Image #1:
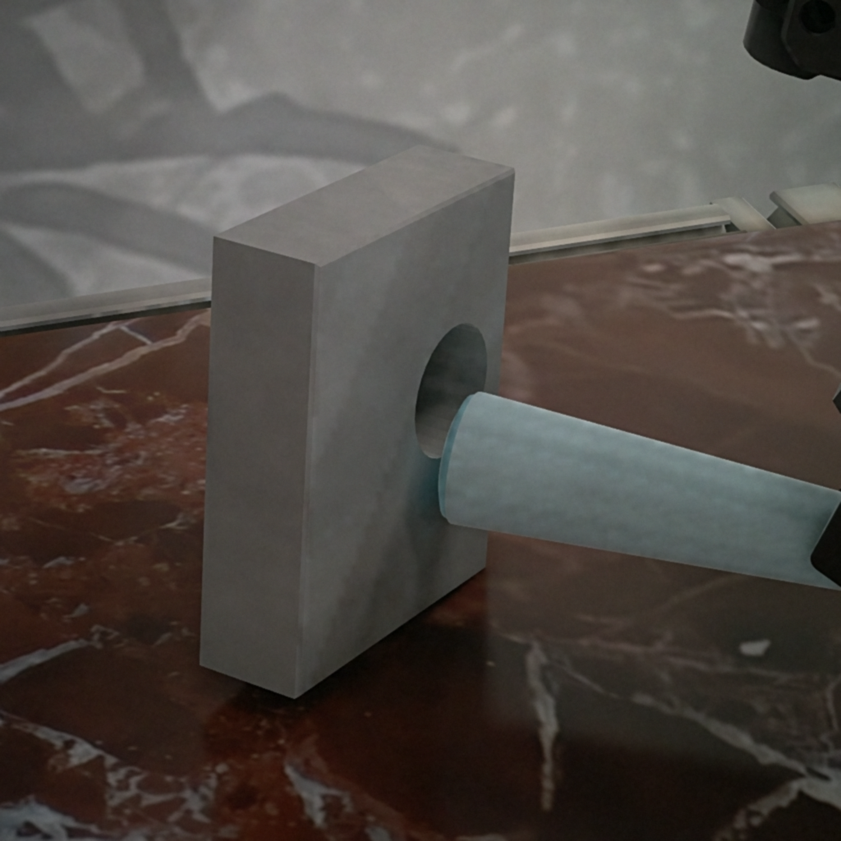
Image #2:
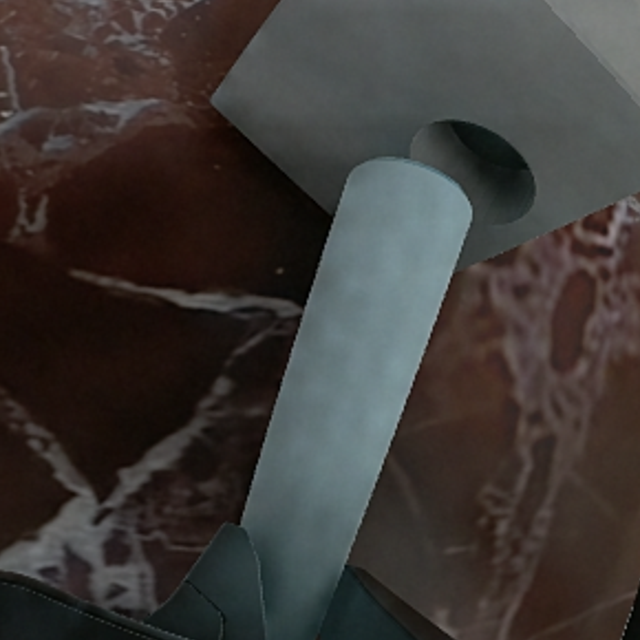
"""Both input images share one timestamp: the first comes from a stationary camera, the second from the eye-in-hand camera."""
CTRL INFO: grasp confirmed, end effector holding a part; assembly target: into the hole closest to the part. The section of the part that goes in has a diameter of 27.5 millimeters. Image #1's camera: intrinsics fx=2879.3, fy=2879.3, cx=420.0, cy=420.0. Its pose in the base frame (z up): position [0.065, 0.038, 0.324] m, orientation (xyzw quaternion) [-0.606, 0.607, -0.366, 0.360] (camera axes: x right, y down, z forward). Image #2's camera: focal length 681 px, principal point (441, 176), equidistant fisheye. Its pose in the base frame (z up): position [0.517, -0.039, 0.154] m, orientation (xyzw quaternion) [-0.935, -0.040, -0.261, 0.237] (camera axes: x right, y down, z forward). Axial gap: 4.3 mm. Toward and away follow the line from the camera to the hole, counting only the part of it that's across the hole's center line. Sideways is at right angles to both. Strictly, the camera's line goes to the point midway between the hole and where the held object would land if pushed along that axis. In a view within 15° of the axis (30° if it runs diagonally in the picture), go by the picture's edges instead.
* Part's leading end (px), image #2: (413, 188)
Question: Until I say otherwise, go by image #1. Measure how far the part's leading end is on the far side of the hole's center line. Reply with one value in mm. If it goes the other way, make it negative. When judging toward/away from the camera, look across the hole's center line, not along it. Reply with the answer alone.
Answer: -0.3
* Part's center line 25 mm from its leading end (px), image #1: (569, 480)
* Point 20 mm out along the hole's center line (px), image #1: (536, 415)
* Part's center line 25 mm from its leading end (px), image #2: (378, 290)
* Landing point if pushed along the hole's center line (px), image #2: (421, 175)
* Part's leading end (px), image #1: (451, 454)
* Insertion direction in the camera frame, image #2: [0.41, -0.64, 0.64]
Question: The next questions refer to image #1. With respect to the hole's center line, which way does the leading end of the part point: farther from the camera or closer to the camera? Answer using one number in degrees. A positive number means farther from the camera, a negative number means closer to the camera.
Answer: -14
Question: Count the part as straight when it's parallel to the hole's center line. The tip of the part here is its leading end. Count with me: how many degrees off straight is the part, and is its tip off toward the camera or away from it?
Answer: 14 degrees, toward the camera.
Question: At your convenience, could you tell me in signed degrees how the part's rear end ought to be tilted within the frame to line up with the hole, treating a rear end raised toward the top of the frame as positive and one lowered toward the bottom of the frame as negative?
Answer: -4°
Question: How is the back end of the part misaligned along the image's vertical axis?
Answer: Tilted up
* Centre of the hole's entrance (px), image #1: (451, 390)
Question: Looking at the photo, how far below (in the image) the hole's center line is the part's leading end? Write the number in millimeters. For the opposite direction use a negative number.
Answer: 12.5
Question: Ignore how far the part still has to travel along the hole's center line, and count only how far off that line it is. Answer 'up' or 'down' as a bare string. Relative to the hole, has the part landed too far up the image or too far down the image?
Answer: down
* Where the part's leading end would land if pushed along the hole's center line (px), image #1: (433, 449)
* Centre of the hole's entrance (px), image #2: (470, 175)
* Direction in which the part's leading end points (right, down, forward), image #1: [-0.95, -0.21, 0.24]
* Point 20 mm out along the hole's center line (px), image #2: (430, 242)
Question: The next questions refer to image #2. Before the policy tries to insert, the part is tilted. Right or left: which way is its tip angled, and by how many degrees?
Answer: Left, 12 degrees
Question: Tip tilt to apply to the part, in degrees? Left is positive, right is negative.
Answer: -12°
